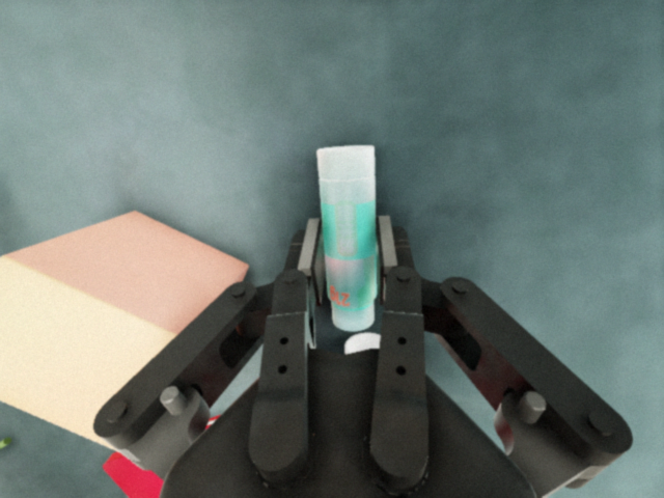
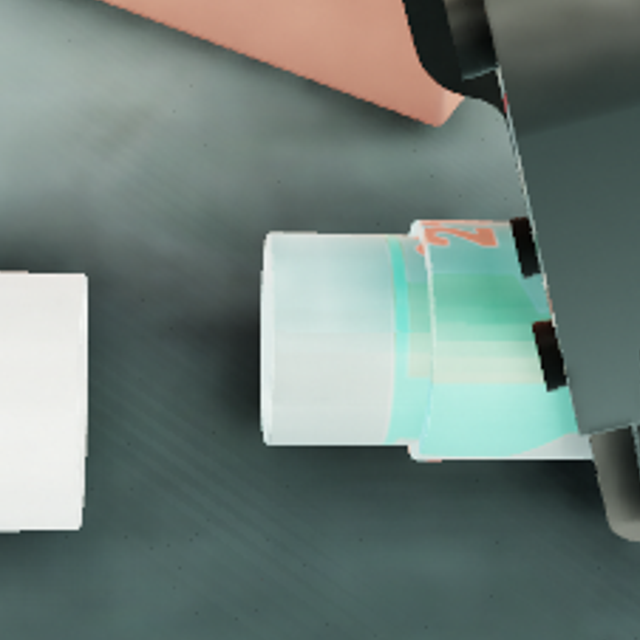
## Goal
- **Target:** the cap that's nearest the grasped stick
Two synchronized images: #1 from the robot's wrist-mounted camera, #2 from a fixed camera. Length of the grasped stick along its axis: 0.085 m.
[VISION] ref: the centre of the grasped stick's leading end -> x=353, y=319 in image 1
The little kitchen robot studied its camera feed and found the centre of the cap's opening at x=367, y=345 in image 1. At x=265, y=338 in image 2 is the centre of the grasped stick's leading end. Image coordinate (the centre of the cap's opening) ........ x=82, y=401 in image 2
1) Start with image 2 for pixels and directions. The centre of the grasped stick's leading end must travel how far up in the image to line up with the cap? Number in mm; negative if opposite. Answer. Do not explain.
-6.4
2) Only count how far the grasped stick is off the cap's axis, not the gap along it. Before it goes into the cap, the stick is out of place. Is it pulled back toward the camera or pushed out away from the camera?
Pushed out
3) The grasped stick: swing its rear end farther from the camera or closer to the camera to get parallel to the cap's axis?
Farther
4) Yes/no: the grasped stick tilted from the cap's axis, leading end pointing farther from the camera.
Yes
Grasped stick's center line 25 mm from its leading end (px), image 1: x=351, y=275
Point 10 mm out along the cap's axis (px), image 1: x=366, y=329
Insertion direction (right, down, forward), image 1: [0.07, 0.94, 0.32]
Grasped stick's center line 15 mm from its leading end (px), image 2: x=414, y=339
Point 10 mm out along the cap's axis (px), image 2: x=188, y=402
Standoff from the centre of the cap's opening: 17.5 mm
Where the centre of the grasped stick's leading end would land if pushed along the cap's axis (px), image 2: x=85, y=335
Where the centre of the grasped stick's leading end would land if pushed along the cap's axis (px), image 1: x=355, y=348
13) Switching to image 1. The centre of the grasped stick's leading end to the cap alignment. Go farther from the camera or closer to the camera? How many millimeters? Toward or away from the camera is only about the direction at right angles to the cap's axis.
2.3 mm farther
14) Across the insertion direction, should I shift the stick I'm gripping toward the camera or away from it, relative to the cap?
I should shift it away from the camera.
